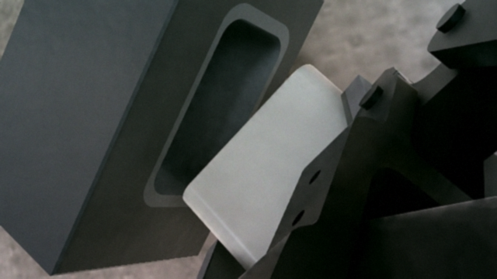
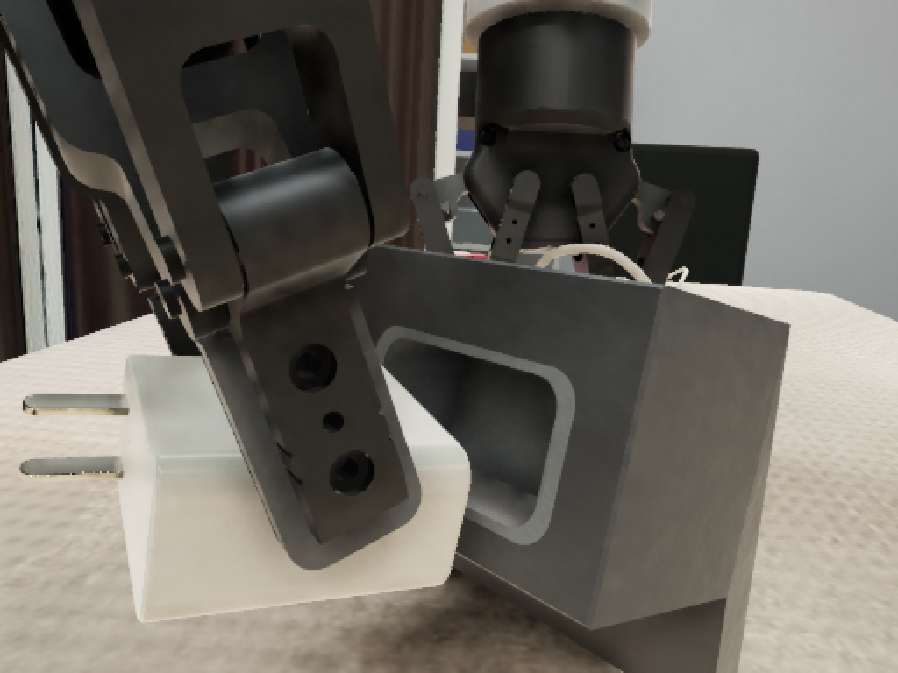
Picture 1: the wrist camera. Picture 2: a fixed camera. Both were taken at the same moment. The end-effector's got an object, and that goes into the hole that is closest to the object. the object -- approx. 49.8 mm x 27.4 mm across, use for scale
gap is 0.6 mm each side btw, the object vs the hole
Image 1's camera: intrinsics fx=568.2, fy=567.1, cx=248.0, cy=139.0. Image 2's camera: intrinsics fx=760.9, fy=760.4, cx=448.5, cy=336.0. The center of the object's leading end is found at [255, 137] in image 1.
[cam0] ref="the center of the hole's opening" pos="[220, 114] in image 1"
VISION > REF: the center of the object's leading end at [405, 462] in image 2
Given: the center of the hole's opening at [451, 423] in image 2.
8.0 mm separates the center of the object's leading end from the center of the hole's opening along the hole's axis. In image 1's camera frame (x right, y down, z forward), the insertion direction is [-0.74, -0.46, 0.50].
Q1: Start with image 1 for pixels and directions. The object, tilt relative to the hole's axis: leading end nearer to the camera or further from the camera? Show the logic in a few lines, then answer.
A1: Leading end at [255, 137]
10 mm back along its center line: [279, 162]
If it were straight, that would be at [282, 154]
The difference has a component of 2.6 px further from the camera
At about 1.62 px/mm, that's 2.6 / 1.62 = 1.6 mm
Its tail end leans asin(1.6 / 10) = 9° that way, so its leading end points nearer to the camera
Answer: nearer

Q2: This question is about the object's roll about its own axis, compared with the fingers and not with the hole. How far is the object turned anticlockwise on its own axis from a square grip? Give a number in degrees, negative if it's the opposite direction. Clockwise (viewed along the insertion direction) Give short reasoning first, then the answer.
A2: Across its leading end, its midline runs from [195, 201] to [316, 72]
Square in the fingers, that would run from [203, 201] to [311, 68]
So it's rolled about 12° clockwise
Answer: -12

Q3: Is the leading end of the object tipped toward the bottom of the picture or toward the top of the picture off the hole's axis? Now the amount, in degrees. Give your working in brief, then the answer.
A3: Leading end at [255, 137]
10 mm back along its center line: [279, 162]
If it were straight, that would be at [282, 154]
The difference has a component of 8.0 px toward the bottom of the picture
At about 3.66 px/mm, that's 8.0 / 3.66 = 2.2 mm
Its tail end leans asin(2.2 / 10) = 13° that way, so its leading end points toward the top of the picture
Answer: up, 13 deg

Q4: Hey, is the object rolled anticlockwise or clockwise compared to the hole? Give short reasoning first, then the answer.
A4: Across its leading end, its midline runs from [195, 201] to [316, 72]
Matched to the hole, that would run from [202, 201] to [312, 68]
So it's rolled about 11° clockwise
Answer: clockwise

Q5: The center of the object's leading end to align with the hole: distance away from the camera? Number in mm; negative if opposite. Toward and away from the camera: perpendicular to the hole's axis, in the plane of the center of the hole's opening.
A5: -9.2

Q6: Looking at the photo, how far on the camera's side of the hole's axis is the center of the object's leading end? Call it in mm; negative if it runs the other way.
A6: -9.2

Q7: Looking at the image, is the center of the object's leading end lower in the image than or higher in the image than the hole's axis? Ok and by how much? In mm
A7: lower, 0.6 mm

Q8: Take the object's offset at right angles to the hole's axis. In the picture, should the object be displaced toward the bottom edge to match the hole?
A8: No
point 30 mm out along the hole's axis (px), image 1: [307, 166]
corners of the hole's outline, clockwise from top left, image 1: [232, 12], [286, 41], [210, 195], [147, 194]
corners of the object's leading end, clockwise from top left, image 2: [373, 353], [478, 459], [446, 598], [353, 464]
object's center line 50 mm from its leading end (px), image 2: [136, 473]
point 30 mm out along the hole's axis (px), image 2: [329, 416]
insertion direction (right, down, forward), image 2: [0.72, 0.12, 0.68]
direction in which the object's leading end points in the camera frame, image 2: [0.88, 0.04, 0.48]
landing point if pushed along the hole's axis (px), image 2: [434, 462]
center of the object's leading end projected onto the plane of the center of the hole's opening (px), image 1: [234, 125]

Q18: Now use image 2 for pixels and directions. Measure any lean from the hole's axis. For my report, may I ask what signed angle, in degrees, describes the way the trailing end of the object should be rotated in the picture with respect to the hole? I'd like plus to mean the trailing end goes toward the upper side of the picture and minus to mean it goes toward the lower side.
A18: +3°

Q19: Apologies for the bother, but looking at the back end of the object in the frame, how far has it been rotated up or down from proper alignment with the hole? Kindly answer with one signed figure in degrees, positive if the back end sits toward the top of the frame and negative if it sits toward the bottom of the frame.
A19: -3°
